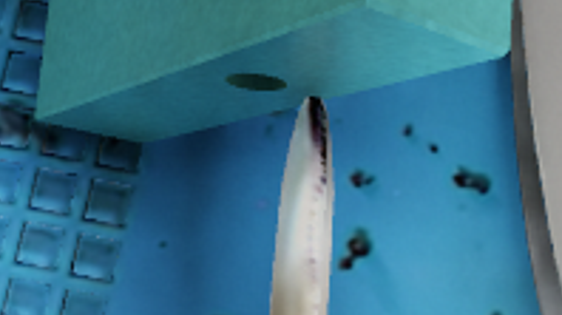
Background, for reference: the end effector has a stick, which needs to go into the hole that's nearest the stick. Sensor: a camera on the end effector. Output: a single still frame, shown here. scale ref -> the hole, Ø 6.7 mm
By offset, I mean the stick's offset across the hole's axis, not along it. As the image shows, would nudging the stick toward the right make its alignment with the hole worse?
Yes

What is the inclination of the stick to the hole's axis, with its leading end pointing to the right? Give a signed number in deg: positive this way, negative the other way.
0

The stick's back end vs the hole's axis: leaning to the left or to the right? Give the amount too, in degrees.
0°

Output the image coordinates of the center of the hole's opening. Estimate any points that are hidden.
(256,82)

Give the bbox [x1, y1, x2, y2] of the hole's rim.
[224, 73, 287, 90]

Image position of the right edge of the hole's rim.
(287,85)

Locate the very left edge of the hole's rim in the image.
(224,79)

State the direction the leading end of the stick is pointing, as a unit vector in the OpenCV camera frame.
[0.08, -0.99, 0.14]

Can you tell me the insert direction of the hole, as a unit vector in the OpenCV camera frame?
[0.09, -0.99, 0.14]

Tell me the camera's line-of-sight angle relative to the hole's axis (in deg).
75

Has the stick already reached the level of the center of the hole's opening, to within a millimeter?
yes

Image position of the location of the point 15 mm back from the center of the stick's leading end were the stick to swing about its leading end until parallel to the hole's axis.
(303,233)

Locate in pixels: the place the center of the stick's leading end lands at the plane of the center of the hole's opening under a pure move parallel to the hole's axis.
(314,95)

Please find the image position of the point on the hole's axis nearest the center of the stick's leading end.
(255,86)

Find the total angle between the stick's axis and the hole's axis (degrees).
0
